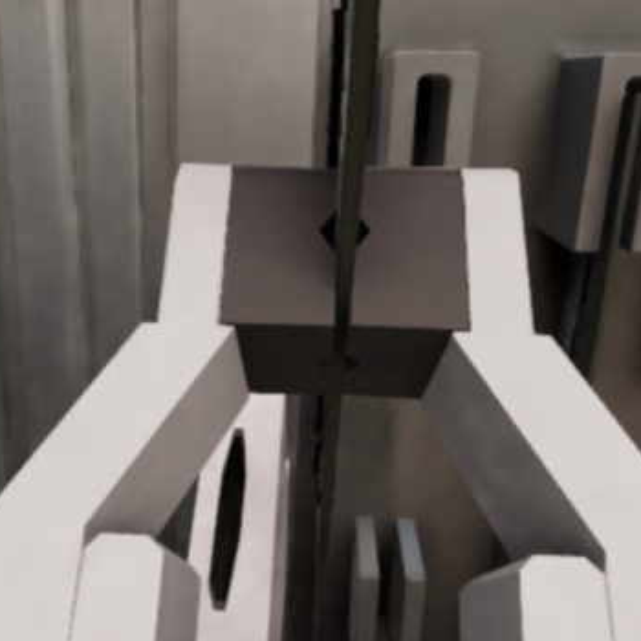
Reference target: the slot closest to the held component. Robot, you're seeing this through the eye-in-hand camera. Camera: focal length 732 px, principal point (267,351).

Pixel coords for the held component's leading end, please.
(321,501)

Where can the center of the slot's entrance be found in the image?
(229,512)

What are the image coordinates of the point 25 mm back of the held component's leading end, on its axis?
(326,430)

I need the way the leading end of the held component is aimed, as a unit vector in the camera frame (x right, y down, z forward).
[0.03, 0.59, 0.81]

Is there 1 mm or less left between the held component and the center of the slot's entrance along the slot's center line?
Yes

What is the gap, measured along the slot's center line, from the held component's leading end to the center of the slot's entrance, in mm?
1

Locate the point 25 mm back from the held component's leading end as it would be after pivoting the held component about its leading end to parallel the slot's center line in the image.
(326,425)

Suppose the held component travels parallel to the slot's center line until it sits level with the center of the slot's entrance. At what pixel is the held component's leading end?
(321,503)

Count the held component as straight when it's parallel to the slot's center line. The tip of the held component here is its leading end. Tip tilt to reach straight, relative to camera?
2° toward the camera.

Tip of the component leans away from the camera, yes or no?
Yes
